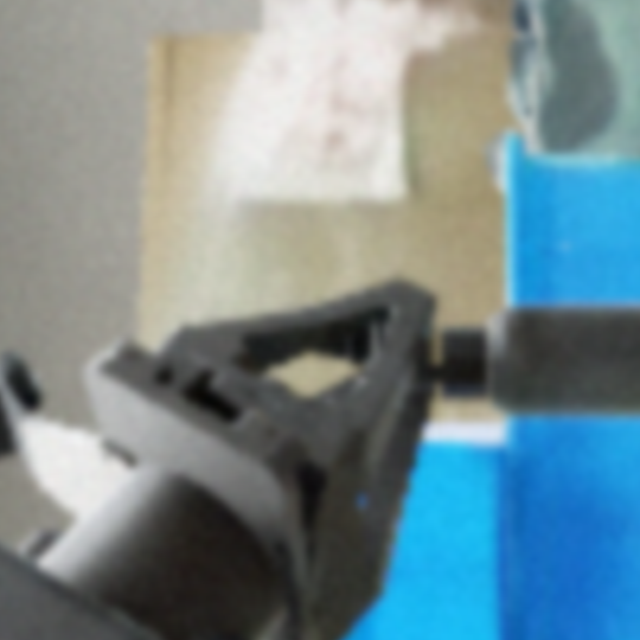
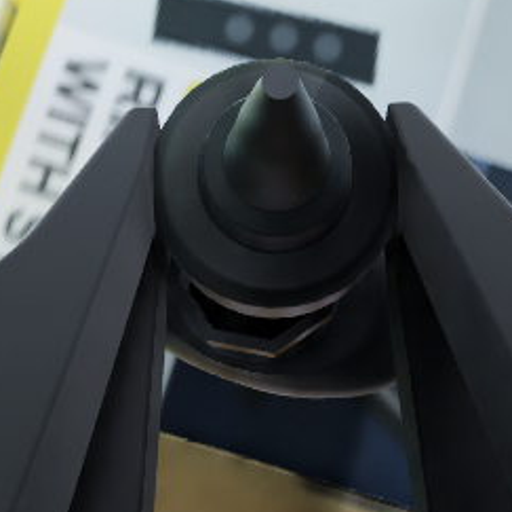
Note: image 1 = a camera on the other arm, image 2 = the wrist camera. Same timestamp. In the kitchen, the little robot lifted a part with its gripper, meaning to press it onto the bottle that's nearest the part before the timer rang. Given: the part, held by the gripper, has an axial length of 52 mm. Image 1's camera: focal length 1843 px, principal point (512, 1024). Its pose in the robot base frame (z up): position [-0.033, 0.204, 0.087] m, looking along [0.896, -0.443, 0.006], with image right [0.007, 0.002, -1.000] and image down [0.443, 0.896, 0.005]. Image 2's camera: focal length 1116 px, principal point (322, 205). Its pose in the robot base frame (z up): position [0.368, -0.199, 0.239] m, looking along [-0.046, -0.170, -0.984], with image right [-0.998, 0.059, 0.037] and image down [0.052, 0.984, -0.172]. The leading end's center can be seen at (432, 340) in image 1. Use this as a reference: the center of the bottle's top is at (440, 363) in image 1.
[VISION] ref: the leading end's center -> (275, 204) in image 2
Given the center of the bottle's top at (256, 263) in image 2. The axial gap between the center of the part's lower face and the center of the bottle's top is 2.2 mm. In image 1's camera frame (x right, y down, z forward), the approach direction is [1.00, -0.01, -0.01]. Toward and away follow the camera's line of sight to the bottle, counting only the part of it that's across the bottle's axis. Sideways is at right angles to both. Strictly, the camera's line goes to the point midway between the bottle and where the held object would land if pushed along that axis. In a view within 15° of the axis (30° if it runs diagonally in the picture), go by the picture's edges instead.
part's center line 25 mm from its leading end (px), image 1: (348, 341)
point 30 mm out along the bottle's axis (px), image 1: (339, 364)
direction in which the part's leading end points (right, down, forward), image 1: [1.00, -0.01, 0.01]
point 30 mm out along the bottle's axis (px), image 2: (248, 222)
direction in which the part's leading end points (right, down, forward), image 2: [-0.05, 0.16, 0.99]
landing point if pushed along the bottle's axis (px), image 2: (275, 207)
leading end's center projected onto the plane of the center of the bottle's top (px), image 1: (439, 340)
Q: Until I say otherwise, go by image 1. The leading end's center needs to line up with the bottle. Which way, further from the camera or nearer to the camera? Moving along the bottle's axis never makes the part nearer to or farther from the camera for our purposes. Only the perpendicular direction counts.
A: nearer
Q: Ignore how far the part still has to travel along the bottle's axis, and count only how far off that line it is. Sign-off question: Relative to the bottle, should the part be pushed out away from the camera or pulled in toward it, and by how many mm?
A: In toward the camera, 2.9 mm
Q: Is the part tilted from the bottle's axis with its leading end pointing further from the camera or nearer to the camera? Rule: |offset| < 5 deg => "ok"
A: ok
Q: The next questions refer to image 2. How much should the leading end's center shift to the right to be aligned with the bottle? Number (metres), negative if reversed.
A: -0.0022
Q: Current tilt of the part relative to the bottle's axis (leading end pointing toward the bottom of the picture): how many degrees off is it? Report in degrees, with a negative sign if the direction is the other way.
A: -1
